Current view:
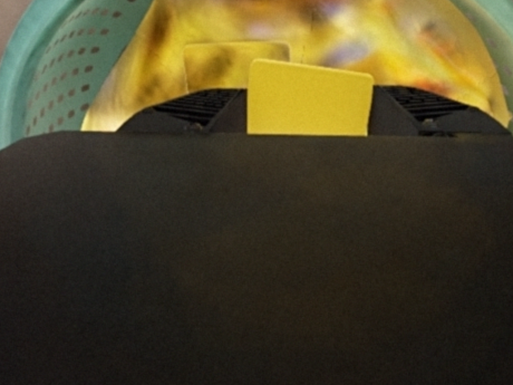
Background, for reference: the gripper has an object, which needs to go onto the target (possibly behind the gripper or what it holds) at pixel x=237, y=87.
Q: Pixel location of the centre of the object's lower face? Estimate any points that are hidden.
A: [306, 112]
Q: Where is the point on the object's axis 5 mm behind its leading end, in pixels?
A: [306, 115]
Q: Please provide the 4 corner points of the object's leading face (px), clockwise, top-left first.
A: [253, 57], [373, 74], [357, 165], [242, 149]
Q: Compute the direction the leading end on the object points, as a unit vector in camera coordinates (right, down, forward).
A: [0.00, -0.25, 0.97]
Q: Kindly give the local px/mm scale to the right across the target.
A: 2.7
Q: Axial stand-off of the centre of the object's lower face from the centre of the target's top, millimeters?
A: 19 mm
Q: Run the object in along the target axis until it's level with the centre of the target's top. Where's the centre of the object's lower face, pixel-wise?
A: [307, 89]
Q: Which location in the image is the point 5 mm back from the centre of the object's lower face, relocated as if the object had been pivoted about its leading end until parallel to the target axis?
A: [306, 119]
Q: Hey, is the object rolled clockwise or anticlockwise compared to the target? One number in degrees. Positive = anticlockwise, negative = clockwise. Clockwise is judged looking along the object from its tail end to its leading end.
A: -9.4
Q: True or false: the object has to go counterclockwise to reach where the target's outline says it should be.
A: True.
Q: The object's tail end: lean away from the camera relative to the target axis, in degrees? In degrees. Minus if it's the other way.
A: -14.4
